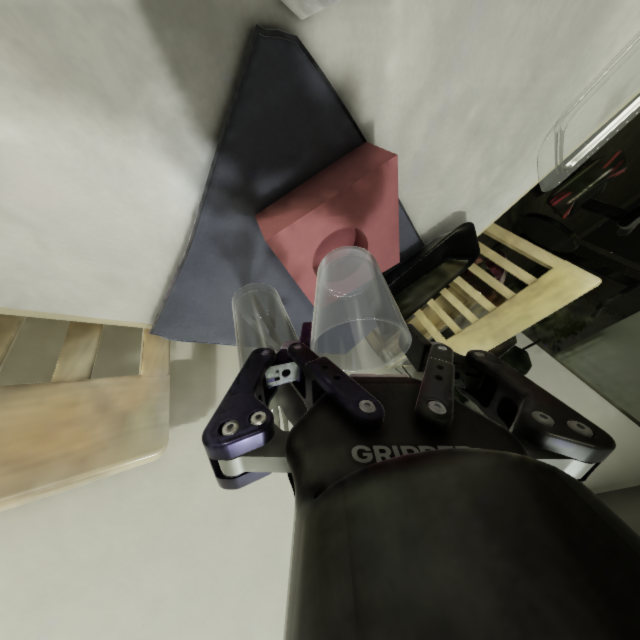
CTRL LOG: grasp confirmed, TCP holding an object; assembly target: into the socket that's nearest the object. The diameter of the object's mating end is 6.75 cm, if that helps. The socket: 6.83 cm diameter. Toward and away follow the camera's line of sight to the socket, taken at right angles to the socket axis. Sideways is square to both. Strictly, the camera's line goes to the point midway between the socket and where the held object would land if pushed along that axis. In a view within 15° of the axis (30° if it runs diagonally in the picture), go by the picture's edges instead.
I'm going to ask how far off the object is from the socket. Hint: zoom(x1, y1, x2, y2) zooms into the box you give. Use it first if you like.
zoom(310, 170, 520, 380)
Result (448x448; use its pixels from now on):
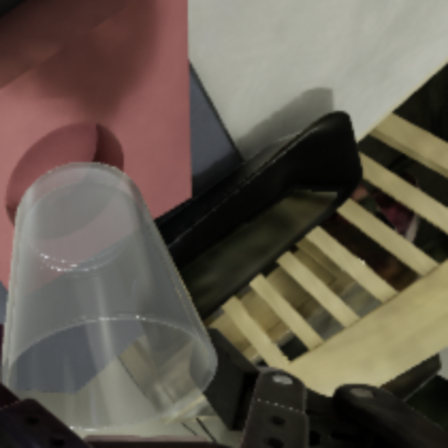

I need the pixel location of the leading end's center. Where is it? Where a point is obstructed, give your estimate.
[78, 218]

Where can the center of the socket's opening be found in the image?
[66, 187]

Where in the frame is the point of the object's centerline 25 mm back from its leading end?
[83, 250]

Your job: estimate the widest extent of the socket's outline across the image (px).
136

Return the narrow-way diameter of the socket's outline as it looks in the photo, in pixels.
96

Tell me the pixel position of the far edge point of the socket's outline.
[91, 221]

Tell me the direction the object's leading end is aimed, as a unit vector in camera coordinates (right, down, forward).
[-0.01, -0.76, 0.64]

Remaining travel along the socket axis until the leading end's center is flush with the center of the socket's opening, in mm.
19.2 mm

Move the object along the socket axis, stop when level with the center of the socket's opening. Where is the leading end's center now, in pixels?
[62, 197]

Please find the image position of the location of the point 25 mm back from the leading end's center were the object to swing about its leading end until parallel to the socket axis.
[102, 249]

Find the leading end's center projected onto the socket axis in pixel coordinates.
[82, 208]

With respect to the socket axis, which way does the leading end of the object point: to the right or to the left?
right

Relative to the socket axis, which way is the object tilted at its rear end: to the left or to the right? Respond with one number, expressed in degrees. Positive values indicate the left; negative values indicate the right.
16

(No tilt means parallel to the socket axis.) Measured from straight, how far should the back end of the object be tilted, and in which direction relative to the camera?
15°, away from the camera

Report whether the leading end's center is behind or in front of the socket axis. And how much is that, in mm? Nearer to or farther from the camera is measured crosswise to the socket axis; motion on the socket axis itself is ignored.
3.7 mm behind

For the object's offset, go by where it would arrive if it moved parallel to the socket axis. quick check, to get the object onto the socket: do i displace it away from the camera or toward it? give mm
toward the camera, 3.7 mm

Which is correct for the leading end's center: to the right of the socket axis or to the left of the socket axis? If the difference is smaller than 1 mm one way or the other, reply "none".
left

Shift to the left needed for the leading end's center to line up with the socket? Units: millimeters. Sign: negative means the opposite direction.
-4.5
